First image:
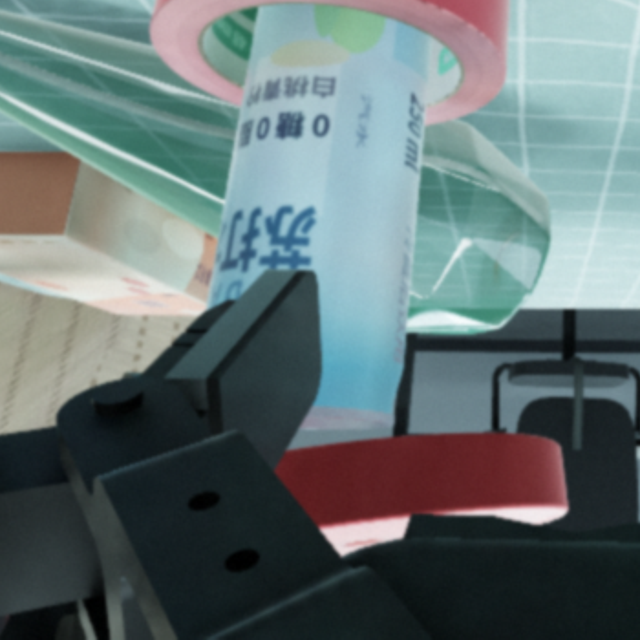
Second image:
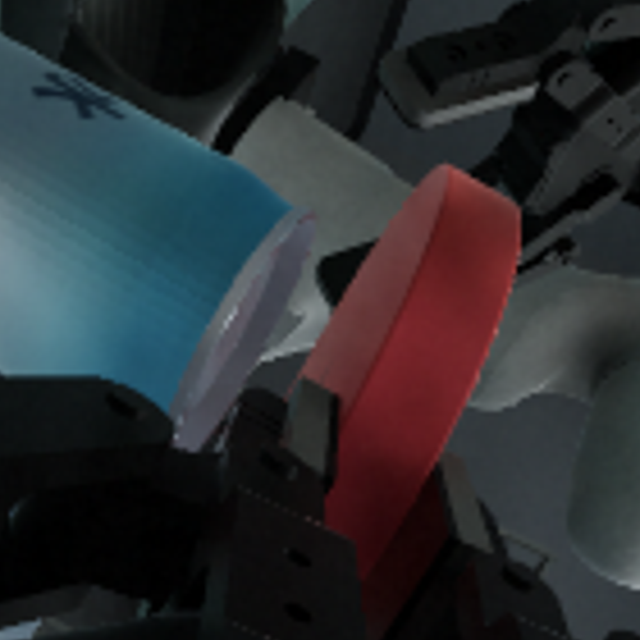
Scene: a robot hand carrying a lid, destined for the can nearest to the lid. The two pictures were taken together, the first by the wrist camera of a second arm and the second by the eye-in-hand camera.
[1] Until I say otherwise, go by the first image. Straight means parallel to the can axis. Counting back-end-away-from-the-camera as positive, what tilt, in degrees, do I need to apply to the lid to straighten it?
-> 7 degrees
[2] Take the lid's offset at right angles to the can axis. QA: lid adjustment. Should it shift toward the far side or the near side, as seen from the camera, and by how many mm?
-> Far side, 15.0 mm
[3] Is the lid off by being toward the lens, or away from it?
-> Toward the lens, 15.0 mm.
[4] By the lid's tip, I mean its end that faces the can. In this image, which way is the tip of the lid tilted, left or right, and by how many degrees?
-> Left, 7 degrees
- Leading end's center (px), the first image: [360, 476]
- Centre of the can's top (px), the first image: [295, 423]
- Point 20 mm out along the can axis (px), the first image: [284, 508]
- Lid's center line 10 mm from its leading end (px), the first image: [361, 521]
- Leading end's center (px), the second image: [317, 388]
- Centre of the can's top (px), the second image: [246, 342]
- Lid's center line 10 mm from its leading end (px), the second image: [363, 412]
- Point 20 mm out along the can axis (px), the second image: [351, 400]
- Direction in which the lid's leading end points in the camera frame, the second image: [-0.87, -0.49, -0.10]
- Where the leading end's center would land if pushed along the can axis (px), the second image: [259, 356]
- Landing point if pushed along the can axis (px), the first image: [366, 421]
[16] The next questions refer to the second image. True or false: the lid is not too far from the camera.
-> False
